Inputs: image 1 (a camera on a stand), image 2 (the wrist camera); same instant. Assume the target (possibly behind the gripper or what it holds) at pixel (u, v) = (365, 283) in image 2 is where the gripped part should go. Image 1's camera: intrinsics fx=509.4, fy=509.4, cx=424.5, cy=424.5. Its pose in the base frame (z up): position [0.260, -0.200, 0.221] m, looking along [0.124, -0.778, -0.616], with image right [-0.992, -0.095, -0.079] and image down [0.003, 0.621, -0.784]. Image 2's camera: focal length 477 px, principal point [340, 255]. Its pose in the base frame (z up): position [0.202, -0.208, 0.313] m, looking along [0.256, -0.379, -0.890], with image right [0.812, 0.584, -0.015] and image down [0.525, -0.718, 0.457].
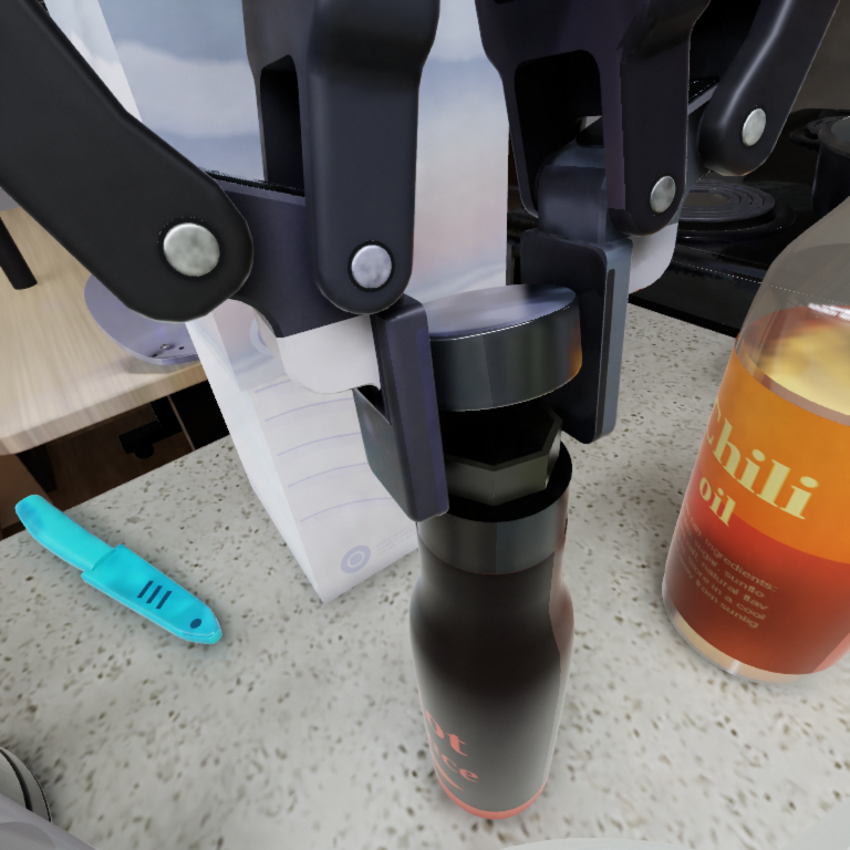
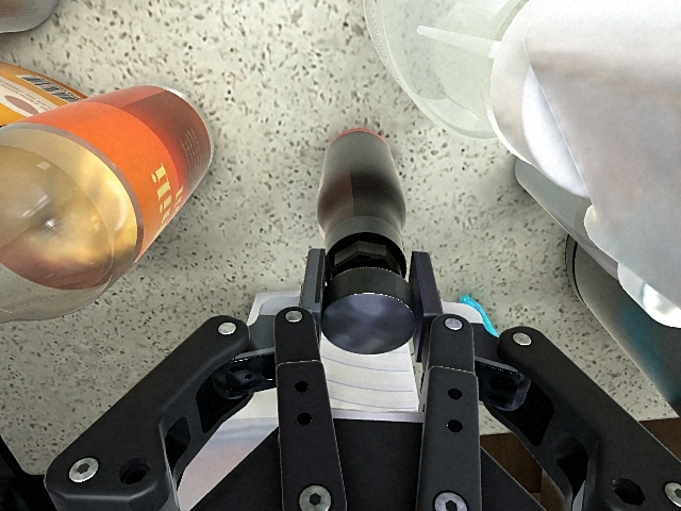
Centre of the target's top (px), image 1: [489, 422]
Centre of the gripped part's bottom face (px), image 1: [487, 374]
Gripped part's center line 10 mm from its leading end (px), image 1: [479, 320]
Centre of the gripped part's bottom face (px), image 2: [368, 299]
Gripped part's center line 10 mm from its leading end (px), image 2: [368, 321]
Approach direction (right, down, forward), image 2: [0.02, -0.46, 0.89]
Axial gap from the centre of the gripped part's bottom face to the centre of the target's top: 11.0 mm
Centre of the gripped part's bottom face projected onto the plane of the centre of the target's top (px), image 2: [367, 283]
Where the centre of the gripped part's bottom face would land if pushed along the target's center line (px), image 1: [487, 423]
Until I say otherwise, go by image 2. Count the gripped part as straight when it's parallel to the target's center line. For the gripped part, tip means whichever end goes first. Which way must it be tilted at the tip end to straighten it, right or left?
left
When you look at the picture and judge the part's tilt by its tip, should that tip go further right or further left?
The tip should go further left.
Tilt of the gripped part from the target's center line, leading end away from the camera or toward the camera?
Toward
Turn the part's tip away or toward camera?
away
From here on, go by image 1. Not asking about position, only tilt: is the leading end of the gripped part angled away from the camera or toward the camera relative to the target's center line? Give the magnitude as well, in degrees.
Toward, 13.3 deg
